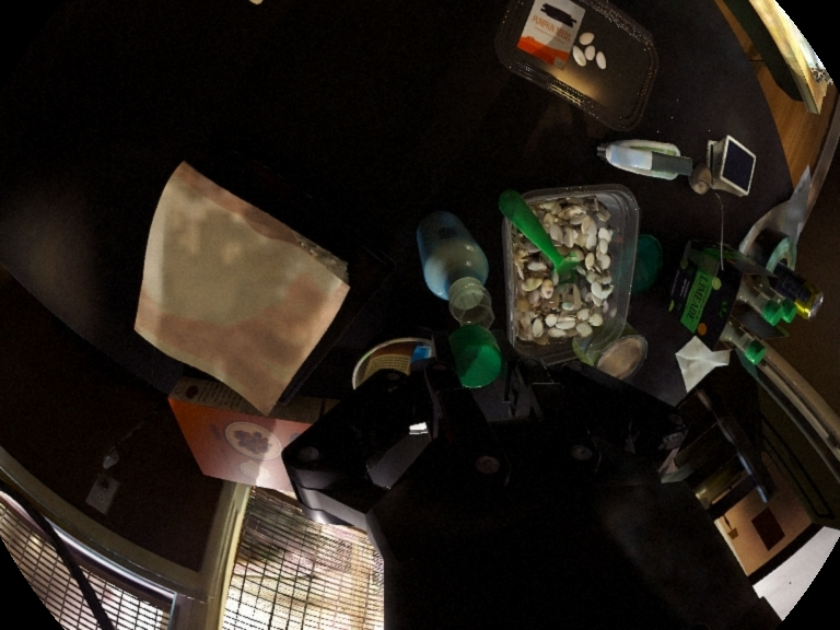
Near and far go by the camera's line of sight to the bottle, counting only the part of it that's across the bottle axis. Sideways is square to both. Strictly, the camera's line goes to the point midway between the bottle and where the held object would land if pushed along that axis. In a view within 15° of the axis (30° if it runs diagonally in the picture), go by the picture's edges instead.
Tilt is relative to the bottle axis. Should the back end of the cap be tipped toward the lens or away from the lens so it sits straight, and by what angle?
Away from the lens, 7°
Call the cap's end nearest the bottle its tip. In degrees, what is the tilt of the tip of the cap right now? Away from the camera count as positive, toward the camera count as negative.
+7°
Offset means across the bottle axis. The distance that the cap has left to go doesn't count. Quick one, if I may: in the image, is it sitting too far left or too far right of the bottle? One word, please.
left
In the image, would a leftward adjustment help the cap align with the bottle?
No
